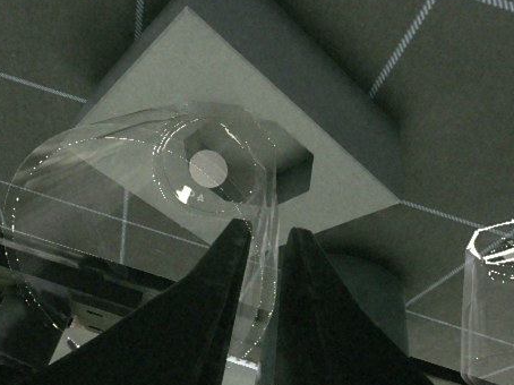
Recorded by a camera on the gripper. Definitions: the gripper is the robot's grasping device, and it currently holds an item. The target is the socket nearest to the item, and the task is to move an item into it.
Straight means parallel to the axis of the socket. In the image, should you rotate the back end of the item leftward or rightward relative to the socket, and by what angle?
Rightward, 7.0°
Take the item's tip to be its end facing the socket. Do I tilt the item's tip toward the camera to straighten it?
Yes.
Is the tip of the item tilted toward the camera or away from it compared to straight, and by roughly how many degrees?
Away from the camera, 27.7°
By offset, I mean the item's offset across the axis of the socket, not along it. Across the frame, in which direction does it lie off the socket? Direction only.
left
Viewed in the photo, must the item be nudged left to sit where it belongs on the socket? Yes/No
No
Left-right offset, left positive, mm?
12.6 mm
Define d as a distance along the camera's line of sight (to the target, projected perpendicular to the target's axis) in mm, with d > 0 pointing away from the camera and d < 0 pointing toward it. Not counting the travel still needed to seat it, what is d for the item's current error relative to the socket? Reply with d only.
-14.3
